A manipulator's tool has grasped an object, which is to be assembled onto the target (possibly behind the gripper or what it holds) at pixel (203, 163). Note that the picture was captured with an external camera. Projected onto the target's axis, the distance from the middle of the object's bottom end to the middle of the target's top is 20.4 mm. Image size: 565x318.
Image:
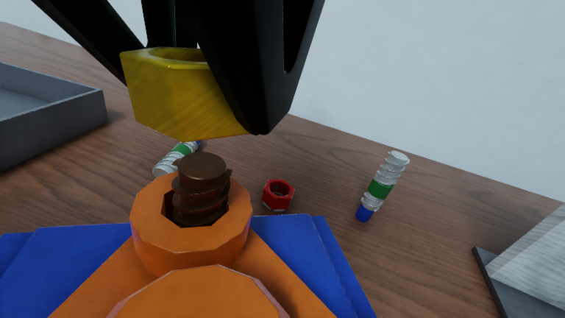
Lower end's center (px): [207, 117]
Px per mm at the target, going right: 3.1
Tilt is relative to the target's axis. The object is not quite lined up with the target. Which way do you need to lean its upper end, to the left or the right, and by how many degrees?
To the right, 7°
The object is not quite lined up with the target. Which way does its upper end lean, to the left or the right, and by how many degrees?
To the left, 7°
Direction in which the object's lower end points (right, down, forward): [-0.09, 0.86, 0.50]
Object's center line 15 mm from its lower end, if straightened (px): [210, 61]
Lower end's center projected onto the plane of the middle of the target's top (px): [203, 173]
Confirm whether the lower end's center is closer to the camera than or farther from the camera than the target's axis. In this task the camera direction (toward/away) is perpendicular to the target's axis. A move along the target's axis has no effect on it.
Closer
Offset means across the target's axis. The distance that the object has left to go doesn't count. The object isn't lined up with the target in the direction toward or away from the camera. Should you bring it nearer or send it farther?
Farther
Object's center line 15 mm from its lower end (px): [202, 59]
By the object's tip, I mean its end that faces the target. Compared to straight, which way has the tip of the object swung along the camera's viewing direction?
Toward the camera
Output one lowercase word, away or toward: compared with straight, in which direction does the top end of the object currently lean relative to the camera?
away
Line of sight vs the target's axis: 54 degrees
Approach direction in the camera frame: [-0.23, 0.82, 0.53]
